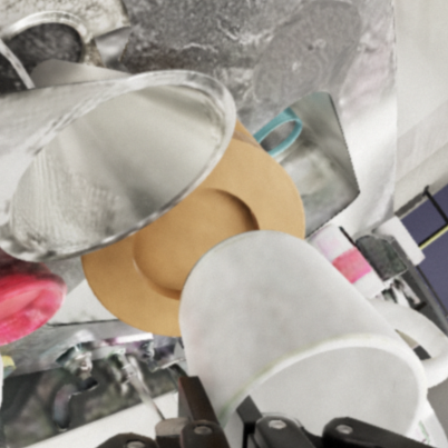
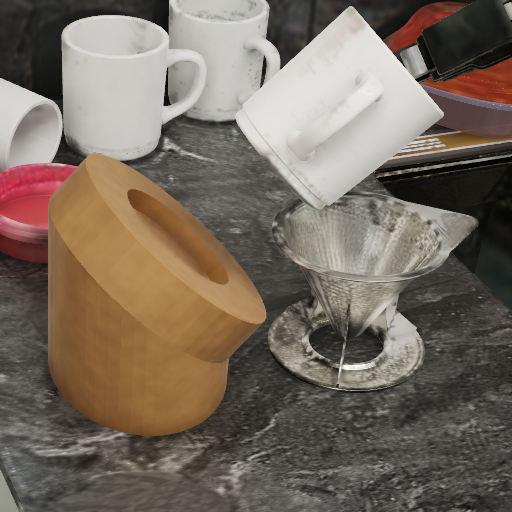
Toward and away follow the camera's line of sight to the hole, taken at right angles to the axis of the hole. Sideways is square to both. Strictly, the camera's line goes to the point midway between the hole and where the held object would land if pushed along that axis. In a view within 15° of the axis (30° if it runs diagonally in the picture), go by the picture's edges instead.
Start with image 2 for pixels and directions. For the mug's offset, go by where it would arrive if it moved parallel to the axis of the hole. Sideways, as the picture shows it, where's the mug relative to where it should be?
Too far right
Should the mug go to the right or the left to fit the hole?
It should go to the left.
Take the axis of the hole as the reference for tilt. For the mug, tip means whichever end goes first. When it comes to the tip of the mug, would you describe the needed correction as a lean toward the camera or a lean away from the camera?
Away
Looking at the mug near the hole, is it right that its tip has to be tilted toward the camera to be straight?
No
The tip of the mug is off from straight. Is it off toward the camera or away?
toward
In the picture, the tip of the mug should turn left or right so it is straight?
right
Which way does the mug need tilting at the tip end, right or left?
Right
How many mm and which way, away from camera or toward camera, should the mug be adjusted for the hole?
11.6 mm away from the camera.
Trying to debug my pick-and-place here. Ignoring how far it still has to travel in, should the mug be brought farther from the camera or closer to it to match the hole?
Farther
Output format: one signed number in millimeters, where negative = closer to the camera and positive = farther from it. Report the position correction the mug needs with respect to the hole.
11.6
